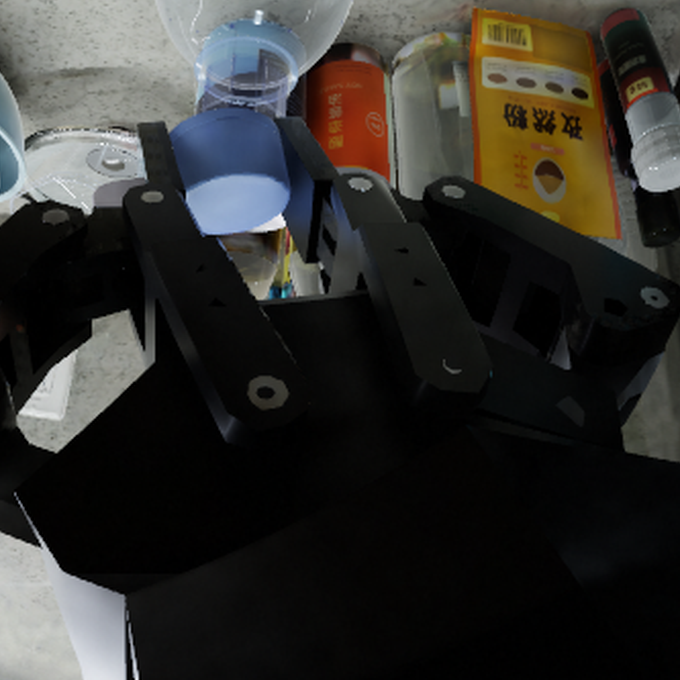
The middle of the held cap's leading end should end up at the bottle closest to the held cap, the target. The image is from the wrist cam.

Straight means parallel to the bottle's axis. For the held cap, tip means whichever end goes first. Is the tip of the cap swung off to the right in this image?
No.
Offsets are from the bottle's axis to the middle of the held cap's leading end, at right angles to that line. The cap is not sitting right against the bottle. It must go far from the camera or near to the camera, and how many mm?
Far from the camera, by 8.8 mm.
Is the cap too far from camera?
No
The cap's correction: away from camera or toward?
Away from the camera.
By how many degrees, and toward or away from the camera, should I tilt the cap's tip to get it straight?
3 degrees, toward the camera.
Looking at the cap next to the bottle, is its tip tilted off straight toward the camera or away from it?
Its tip is tilted off away from the camera.
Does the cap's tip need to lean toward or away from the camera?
It needs to lean toward the camera.
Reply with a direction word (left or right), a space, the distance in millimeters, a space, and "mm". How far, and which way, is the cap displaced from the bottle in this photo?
left 4.8 mm
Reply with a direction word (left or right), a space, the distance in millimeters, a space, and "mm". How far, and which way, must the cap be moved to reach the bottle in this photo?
right 4.8 mm
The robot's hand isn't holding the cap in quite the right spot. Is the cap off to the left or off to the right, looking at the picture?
It's off to the left.
